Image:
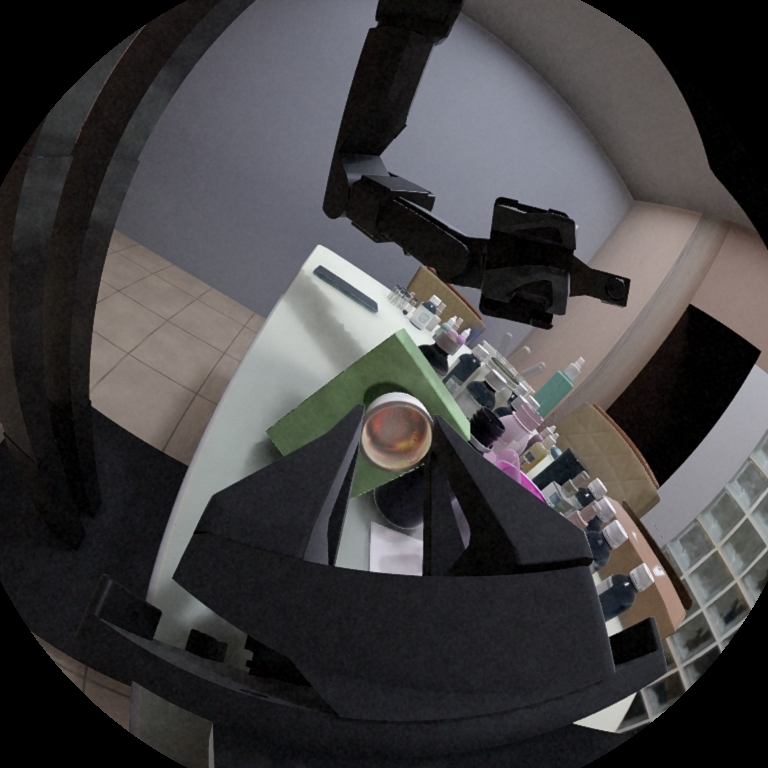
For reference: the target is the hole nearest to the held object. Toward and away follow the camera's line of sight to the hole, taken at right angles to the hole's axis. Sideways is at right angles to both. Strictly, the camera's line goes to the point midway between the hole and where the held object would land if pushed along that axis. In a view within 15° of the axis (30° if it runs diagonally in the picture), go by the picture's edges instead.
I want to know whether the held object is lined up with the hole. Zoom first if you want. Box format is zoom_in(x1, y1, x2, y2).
zoom_in(300, 330, 470, 500)
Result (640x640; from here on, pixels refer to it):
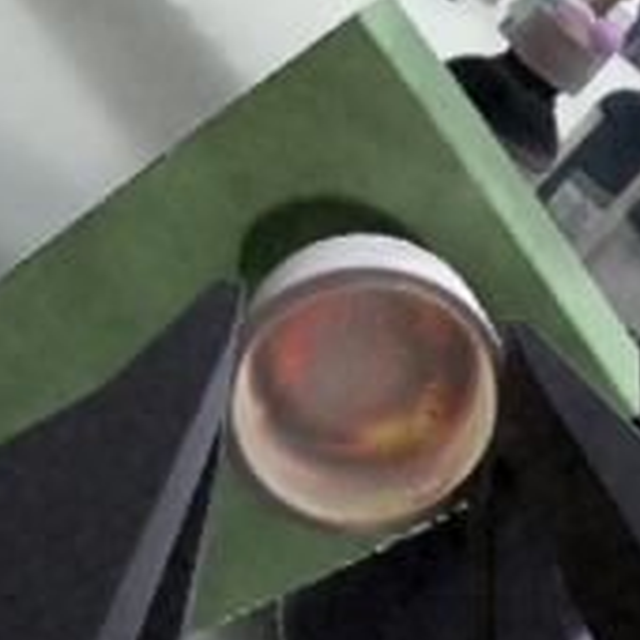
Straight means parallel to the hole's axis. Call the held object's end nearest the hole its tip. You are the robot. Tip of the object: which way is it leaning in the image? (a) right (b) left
b
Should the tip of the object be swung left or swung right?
It should be swung right.
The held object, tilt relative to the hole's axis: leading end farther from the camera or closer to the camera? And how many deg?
farther, 10 degrees
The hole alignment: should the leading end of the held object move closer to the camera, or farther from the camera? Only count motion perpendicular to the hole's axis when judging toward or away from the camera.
farther
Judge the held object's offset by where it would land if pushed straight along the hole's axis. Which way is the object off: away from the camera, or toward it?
toward
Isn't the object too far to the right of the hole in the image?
Yes
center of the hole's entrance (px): [329, 310]
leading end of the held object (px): [361, 353]
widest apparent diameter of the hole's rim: 242 px
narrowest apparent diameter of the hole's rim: 217 px
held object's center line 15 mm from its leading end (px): [364, 405]
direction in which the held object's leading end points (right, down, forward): [0.02, -0.22, 0.98]
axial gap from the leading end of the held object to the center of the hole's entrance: 17.3 mm
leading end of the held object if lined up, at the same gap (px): [293, 366]
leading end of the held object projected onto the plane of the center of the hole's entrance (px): [391, 297]
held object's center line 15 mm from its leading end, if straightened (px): [328, 413]
